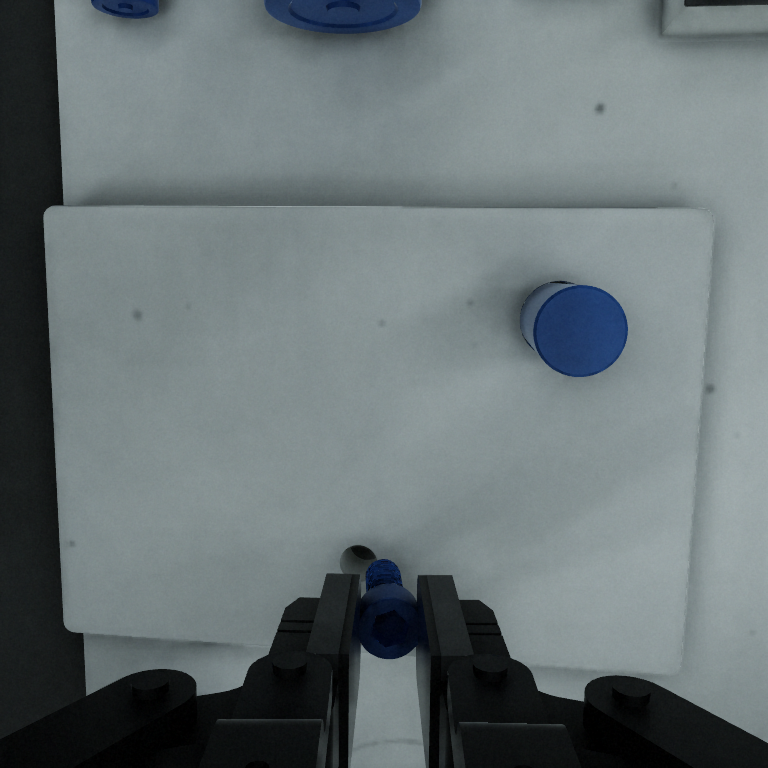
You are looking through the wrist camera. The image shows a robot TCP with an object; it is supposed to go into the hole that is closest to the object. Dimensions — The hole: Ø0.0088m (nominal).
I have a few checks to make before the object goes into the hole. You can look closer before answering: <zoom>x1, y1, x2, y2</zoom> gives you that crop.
<zoom>300, 530, 470, 700</zoom>
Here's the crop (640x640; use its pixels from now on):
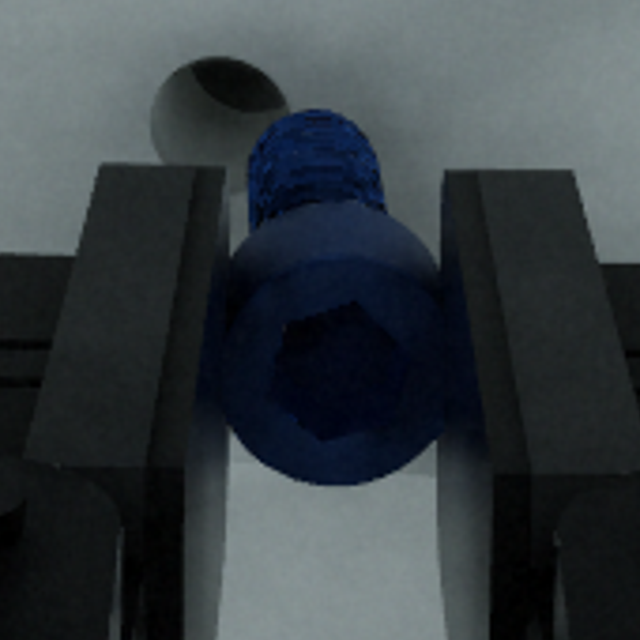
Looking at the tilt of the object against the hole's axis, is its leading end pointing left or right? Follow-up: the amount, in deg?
9 degrees left
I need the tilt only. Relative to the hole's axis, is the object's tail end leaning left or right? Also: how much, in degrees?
9 degrees right
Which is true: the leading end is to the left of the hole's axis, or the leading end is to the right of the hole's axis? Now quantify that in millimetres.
6.3 mm right
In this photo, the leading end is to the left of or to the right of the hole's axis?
Right
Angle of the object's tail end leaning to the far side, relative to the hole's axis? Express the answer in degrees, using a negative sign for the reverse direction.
-4
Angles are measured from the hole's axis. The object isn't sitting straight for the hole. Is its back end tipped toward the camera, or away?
Toward
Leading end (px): (312,172)
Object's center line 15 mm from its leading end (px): (325,274)
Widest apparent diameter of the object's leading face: 134 px
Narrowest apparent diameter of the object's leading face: 125 px
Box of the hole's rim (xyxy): [151, 59, 290, 194]
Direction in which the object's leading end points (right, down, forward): [-0.05, -0.13, 0.99]
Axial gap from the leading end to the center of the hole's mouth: 4.7 mm
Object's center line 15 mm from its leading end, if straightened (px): (281,276)
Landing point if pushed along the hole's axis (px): (321,143)
